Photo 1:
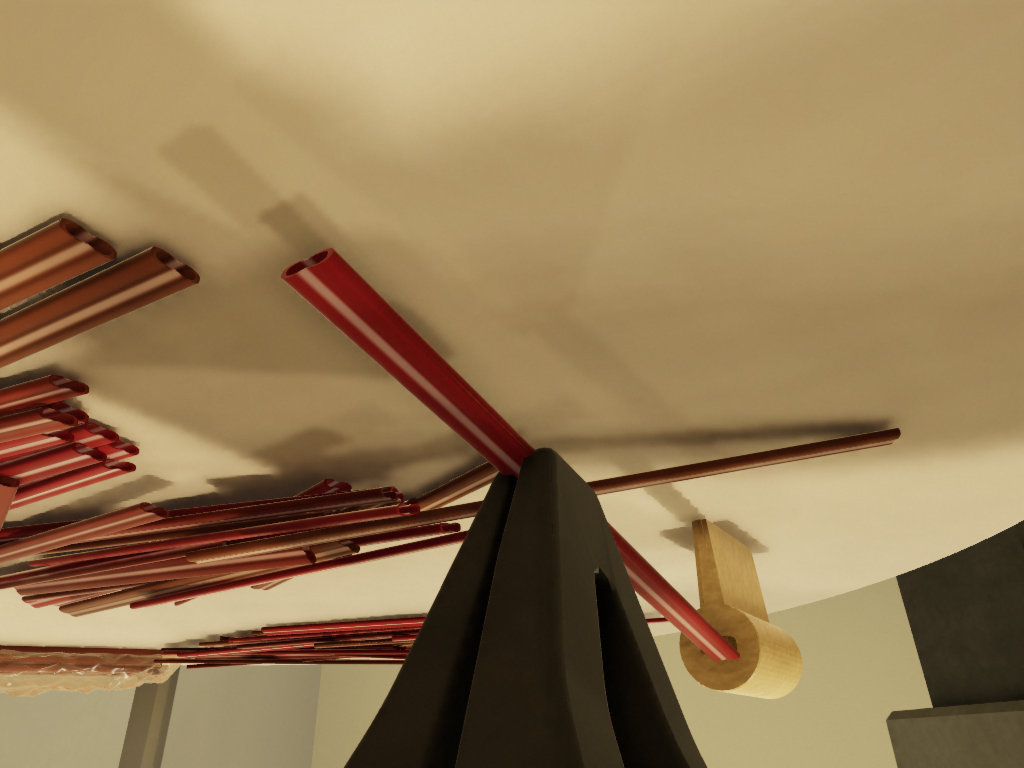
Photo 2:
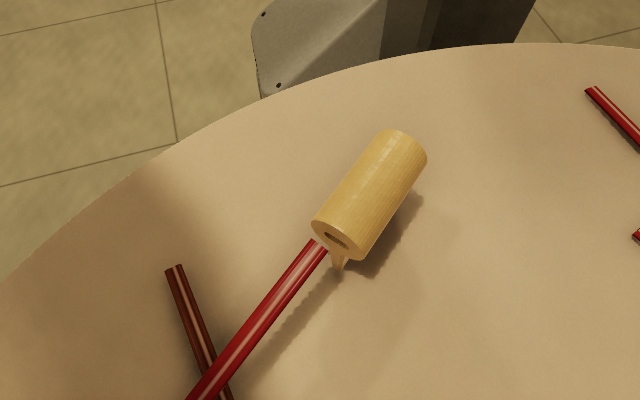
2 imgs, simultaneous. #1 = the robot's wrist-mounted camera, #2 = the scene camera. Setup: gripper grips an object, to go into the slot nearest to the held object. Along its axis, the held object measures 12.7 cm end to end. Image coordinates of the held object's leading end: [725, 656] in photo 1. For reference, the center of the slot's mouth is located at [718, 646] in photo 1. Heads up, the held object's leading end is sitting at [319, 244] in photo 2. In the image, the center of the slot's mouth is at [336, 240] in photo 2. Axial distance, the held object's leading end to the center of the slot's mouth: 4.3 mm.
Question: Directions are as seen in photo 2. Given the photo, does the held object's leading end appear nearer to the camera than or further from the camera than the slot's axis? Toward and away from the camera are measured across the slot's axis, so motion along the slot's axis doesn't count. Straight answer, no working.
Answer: nearer
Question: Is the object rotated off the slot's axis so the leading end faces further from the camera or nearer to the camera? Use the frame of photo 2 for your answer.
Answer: nearer
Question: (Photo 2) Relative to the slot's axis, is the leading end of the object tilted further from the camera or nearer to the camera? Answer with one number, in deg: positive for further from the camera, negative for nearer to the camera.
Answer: -10
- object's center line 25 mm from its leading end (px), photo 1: [687, 620]
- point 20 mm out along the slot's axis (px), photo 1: [684, 636]
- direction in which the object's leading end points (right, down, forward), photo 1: [0.50, 0.54, 0.68]
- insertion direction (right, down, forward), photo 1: [0.56, 0.38, 0.73]
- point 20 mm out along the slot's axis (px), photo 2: [294, 299]
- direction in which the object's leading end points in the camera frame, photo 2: [0.61, -0.77, 0.18]
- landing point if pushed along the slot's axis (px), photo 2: [328, 232]
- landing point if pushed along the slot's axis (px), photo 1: [732, 657]
